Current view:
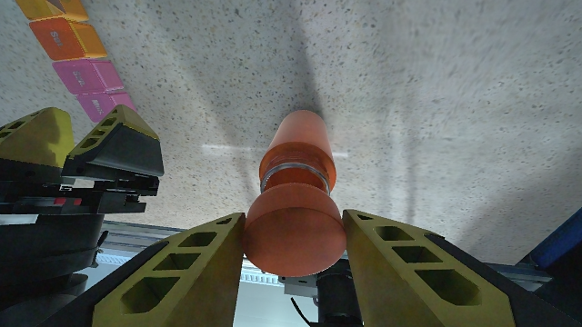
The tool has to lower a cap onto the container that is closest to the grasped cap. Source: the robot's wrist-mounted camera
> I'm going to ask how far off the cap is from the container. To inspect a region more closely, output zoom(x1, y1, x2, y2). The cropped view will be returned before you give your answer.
zoom(210, 150, 350, 290)
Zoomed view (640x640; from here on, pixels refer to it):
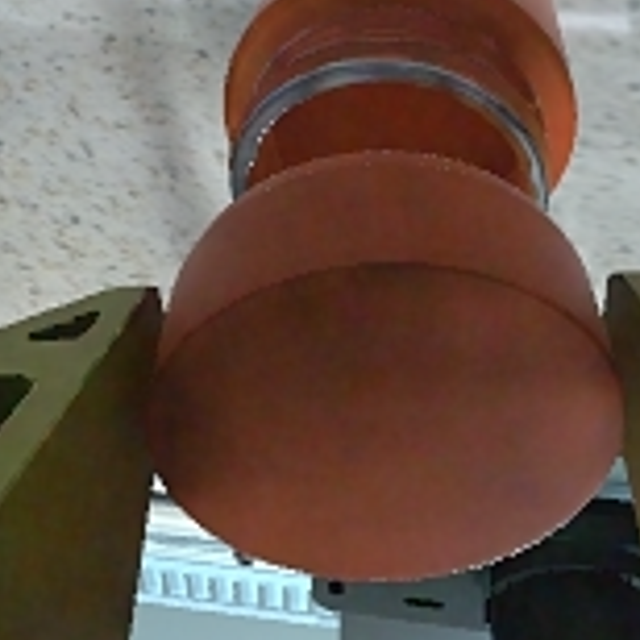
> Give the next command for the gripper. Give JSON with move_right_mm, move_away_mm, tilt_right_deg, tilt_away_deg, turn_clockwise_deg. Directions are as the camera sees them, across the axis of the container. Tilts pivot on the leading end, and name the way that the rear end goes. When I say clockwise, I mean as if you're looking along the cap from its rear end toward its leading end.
{"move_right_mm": -1.2, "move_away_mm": -10.2, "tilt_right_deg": -7, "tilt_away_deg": 2, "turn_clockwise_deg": 0}
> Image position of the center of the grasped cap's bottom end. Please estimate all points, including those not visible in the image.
(381,315)
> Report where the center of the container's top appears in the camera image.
(385,203)
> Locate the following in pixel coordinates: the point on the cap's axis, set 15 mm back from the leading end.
(385,419)
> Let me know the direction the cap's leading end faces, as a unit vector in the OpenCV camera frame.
[-0.02, -0.47, 0.88]
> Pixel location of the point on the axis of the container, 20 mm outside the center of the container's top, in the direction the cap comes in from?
(369,324)
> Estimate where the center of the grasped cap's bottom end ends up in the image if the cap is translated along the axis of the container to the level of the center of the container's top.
(387,263)
